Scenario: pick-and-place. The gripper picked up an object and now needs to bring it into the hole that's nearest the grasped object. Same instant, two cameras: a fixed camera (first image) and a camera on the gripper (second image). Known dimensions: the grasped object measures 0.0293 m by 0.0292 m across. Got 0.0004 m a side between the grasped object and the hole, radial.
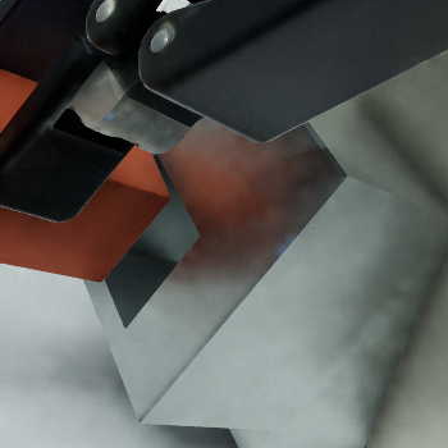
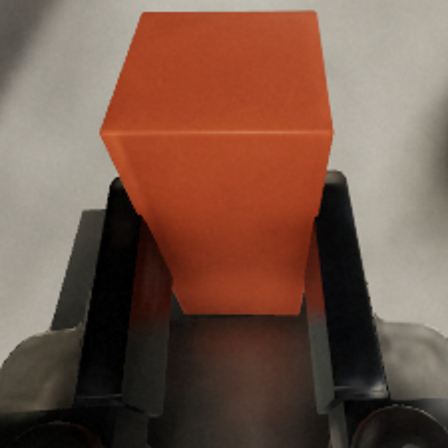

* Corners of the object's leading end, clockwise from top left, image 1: (137, 119), (173, 198), (101, 284), (72, 200)
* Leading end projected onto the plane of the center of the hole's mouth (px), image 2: (243, 267)
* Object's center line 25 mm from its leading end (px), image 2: (237, 207)
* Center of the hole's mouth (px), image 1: (141, 239)
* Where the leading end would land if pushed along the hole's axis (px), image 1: (126, 201)
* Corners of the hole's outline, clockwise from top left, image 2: (149, 224), (250, 220), (253, 316), (134, 321)
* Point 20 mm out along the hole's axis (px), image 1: (64, 219)
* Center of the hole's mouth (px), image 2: (197, 266)
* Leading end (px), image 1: (119, 200)
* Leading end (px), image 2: (243, 263)
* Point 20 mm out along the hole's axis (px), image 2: (184, 225)
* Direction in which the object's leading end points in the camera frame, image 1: [0.59, 0.25, 0.77]
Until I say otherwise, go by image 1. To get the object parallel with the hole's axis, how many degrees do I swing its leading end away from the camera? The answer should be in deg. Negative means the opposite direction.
0
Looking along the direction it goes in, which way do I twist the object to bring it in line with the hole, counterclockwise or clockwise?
Twist it 3° counterclockwise.
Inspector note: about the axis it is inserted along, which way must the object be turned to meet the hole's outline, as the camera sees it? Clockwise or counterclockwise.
counterclockwise
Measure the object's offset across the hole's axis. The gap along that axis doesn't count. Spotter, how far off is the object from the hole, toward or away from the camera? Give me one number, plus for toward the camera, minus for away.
-10.3 mm
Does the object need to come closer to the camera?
Yes.
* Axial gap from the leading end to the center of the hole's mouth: 1.8 mm
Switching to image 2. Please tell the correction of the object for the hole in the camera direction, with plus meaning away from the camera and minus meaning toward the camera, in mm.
+3.1 mm
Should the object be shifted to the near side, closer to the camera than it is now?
No
